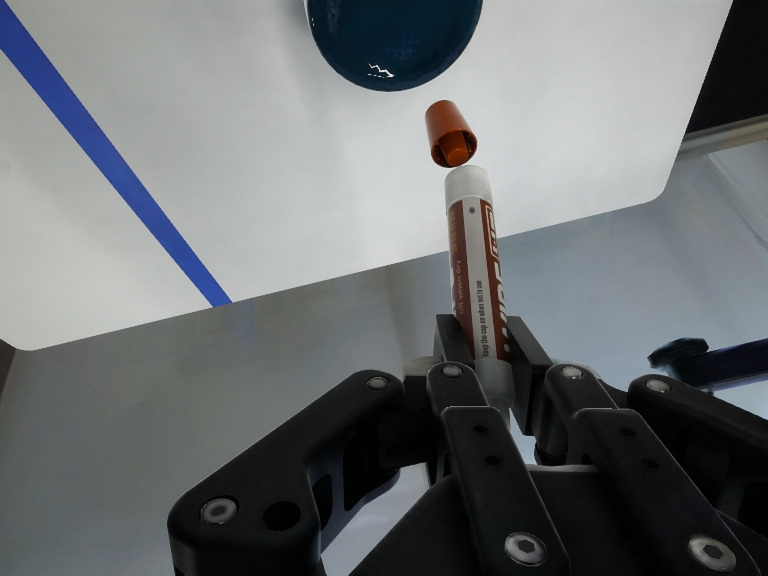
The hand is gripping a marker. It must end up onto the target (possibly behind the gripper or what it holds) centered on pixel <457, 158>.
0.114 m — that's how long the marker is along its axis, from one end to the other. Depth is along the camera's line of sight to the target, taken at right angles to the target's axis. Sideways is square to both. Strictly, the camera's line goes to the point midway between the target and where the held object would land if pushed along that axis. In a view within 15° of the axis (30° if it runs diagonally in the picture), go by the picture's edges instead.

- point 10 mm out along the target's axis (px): (464, 175)
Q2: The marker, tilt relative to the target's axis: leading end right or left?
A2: right
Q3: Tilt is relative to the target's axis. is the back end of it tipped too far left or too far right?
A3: left
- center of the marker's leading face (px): (466, 181)
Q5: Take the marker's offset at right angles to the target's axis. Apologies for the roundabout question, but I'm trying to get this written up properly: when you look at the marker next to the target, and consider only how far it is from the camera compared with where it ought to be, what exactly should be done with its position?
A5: Move it closer to the camera
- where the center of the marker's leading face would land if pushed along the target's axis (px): (464, 174)
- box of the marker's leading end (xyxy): [444, 164, 489, 197]
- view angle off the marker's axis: 45°
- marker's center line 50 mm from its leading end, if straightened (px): (504, 279)
